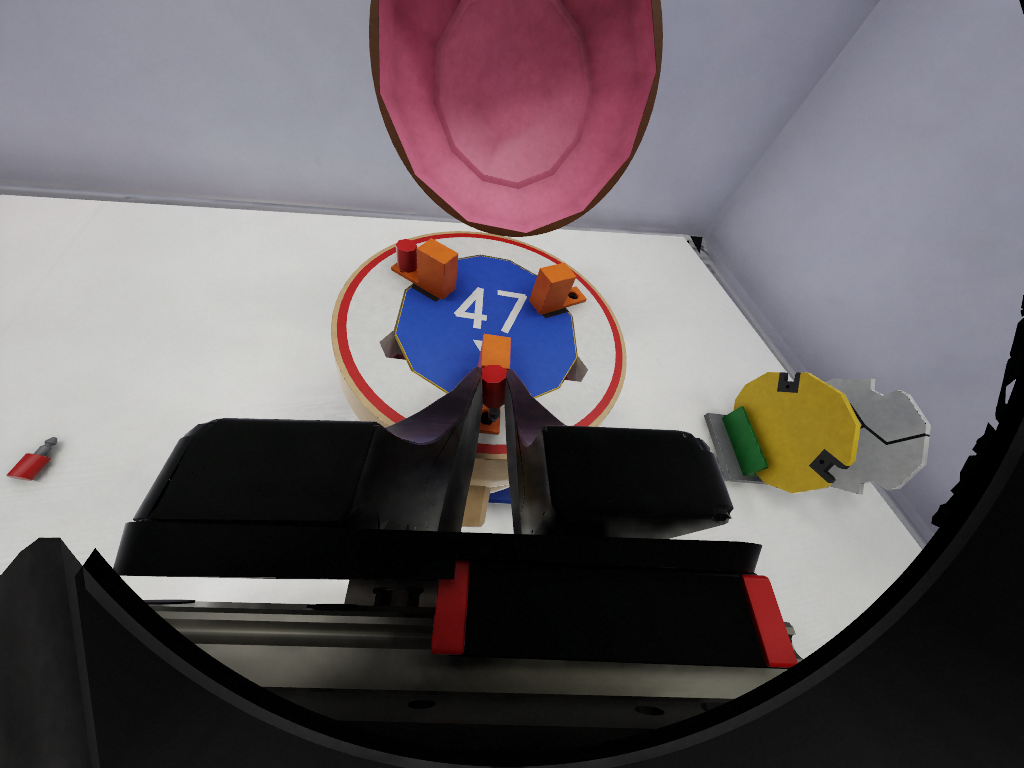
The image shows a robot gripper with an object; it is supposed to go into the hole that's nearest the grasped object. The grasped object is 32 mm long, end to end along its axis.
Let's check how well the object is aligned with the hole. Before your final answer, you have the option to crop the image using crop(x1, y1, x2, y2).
crop(430, 360, 530, 460)
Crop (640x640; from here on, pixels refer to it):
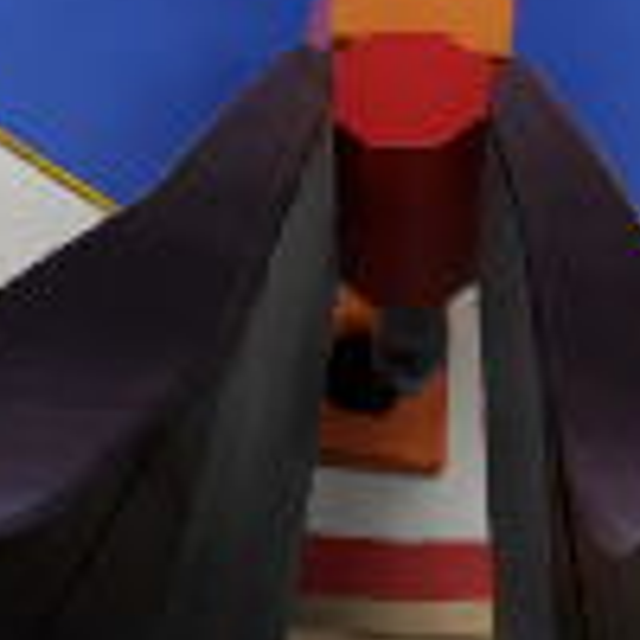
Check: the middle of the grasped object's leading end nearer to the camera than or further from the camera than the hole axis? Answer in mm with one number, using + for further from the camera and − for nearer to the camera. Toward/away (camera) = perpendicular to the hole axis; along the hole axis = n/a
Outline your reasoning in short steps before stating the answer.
Lower end at (411,383), hole at (363,366)
Gap along the axis ≈ 3.3 mm
Pushed straight in, it lands at (404,401)
Its miss has a component of 20.3 px nearer to the camera
Scale that way ≈ 11.07 px/mm
Offset = 20.3 / 11.07 = 1.8 mm
=> -1.8
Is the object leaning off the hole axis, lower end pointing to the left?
no
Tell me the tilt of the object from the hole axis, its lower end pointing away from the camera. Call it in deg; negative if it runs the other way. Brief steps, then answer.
Lower end at (411,383)
30 mm back along its center line: (406,101)
If it were straight, that would be at (481,188)
The difference has a component of 69.5 px further from the camera
At about 12.08 px/mm, that's 69.5 / 12.08 = 5.8 mm
Its upper end leans asin(5.8 / 30) = 11° that way, so its lower end points nearer to the camera
=> -11
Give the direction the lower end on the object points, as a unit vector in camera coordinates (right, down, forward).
[-0.03, 0.73, 0.68]
